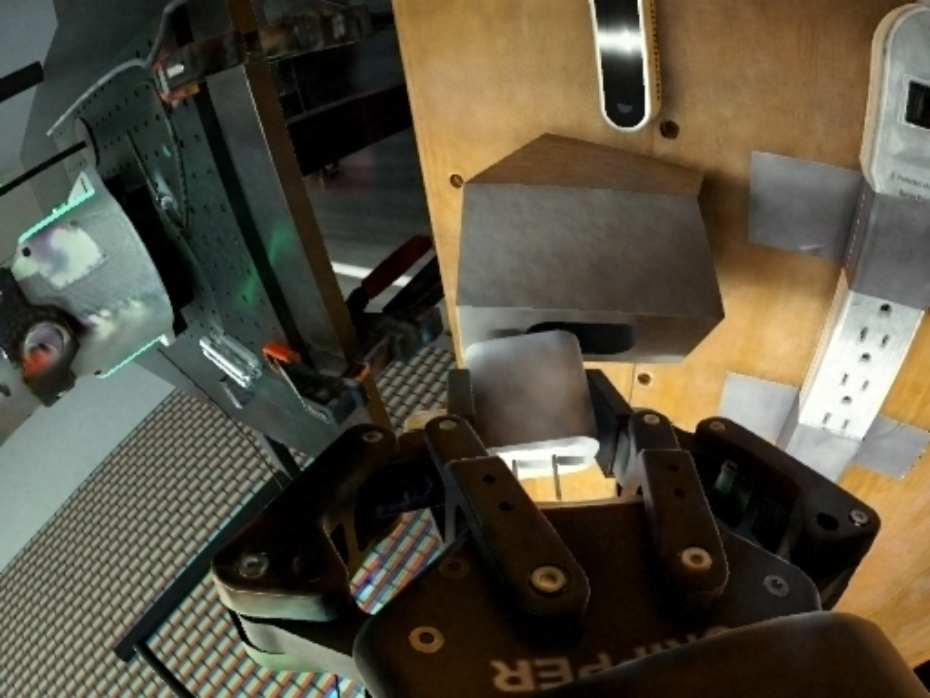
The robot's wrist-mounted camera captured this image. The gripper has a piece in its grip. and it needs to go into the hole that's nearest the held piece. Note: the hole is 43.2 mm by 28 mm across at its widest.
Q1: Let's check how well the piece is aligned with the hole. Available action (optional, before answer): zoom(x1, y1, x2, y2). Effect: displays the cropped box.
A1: zoom(330, 210, 730, 610)
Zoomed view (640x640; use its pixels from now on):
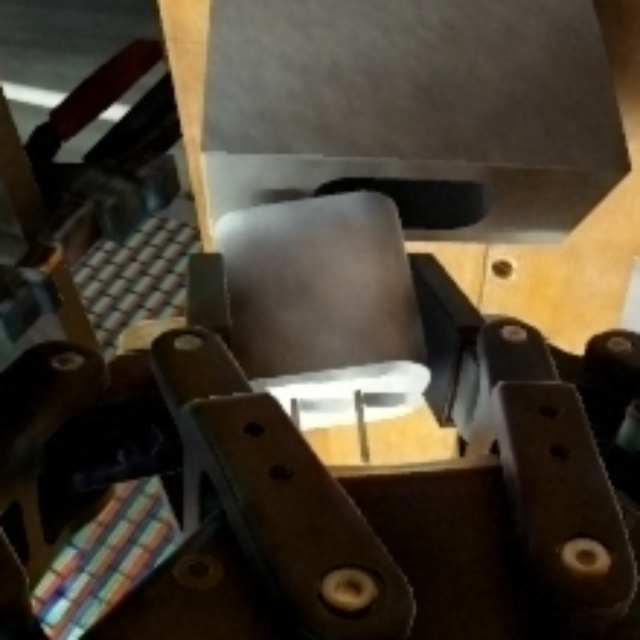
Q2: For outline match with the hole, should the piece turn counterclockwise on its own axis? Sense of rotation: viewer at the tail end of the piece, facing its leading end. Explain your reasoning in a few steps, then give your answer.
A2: Across its leading end, its midline runs from (216, 248) to (397, 223)
Matched to the hole, that would run from (215, 239) to (396, 232)
So it's rolled about 10° counterclockwise
So: No
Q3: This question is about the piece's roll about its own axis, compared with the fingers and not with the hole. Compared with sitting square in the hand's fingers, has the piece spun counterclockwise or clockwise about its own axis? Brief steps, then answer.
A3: Across its leading end, its midline runs from (216, 248) to (397, 223)
Square in the fingers, that would run from (215, 235) to (395, 236)
So it's rolled about 14° counterclockwise
So: Counterclockwise
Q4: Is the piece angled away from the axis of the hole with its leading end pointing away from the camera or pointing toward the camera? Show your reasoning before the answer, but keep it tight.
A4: If it were straight, the piece would be seen about 68° from end-on
It's seen about 53° from end-on
Its tail end leans 68 - 53 = 15° toward the camera, so its leading end points away from the camera
So: Away
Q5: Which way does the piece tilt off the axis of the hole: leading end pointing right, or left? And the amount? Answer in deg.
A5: Left, 7°
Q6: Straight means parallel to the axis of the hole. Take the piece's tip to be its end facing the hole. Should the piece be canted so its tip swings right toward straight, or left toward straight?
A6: Right
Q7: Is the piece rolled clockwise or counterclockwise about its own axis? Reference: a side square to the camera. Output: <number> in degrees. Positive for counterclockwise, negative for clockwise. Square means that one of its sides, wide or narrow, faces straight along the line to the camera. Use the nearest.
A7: 2
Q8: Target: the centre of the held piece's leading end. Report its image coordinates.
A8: (306, 236)
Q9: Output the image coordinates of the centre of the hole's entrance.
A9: (403, 205)
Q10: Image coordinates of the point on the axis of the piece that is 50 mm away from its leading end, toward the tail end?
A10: (330, 440)
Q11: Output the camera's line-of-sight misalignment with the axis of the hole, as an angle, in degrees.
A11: 66°
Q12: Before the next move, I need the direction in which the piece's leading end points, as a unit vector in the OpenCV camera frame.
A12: [-0.03, -0.78, 0.62]
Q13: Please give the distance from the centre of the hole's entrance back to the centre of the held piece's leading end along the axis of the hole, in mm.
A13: 7.3 mm
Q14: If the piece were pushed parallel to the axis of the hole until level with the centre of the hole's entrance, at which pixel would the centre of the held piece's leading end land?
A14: (306, 206)
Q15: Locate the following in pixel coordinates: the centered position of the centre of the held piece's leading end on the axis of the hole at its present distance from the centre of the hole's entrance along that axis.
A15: (404, 234)
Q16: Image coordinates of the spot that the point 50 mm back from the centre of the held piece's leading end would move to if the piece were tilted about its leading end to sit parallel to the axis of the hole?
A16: (303, 456)
